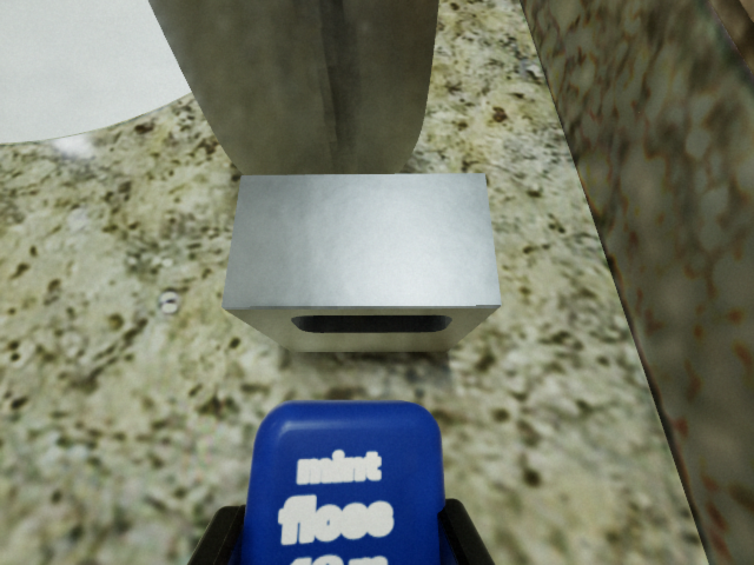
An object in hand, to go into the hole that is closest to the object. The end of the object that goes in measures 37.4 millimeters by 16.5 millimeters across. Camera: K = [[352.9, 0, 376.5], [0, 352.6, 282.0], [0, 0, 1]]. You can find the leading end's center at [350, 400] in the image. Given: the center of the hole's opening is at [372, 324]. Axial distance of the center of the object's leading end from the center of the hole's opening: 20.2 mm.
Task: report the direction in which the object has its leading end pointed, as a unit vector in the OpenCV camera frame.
[0.01, -0.97, 0.26]
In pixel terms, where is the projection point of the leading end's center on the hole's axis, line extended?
[371, 402]
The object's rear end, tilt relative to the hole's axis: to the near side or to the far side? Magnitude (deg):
4° to the far side
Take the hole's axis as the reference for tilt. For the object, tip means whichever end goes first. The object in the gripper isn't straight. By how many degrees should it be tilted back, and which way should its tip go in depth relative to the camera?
4°, tip away from the camera
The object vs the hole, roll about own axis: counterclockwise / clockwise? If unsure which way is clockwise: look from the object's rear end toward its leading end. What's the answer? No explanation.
Clockwise
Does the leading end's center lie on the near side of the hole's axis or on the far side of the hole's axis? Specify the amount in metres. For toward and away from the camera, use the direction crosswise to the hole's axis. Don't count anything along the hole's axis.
0.0178 m to the near side
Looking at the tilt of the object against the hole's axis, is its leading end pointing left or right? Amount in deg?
1° right
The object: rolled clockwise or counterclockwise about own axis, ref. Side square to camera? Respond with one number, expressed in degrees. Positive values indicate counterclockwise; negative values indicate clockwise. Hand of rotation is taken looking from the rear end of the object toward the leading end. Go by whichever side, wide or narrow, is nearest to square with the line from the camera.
-10
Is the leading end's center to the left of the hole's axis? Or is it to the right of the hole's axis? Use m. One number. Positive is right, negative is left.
-0.0049
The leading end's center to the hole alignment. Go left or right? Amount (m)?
0.0049 m right
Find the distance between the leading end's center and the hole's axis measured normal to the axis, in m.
0.0185
